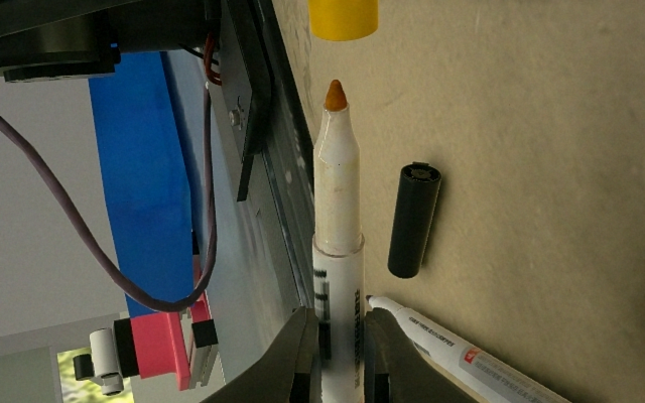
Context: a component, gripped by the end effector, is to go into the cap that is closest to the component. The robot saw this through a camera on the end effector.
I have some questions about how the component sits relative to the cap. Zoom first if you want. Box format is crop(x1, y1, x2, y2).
crop(240, 0, 560, 320)
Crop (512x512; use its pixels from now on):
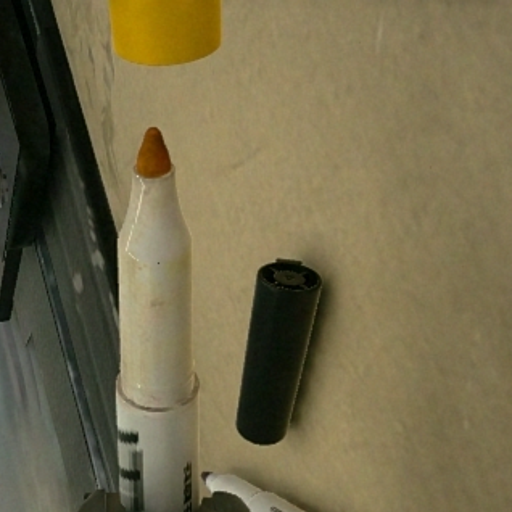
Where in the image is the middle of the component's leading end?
(153, 128)
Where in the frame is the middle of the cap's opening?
(167, 44)
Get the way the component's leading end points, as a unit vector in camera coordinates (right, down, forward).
[-0.03, -0.78, -0.63]
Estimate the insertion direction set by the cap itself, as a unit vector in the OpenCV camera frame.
[-0.08, -0.81, -0.59]
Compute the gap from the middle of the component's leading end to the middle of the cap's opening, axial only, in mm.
6.0
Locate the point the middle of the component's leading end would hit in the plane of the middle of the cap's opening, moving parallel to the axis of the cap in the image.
(148, 71)
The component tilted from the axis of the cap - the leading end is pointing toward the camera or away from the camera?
toward
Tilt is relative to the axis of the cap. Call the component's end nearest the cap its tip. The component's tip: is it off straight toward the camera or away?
Toward, by 3°.
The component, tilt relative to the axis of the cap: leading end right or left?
right
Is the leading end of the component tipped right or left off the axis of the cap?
right
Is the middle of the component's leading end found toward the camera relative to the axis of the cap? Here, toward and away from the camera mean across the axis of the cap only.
yes
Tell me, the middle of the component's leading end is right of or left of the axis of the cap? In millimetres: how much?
2.0 mm left
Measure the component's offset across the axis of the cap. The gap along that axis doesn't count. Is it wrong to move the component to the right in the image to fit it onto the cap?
No
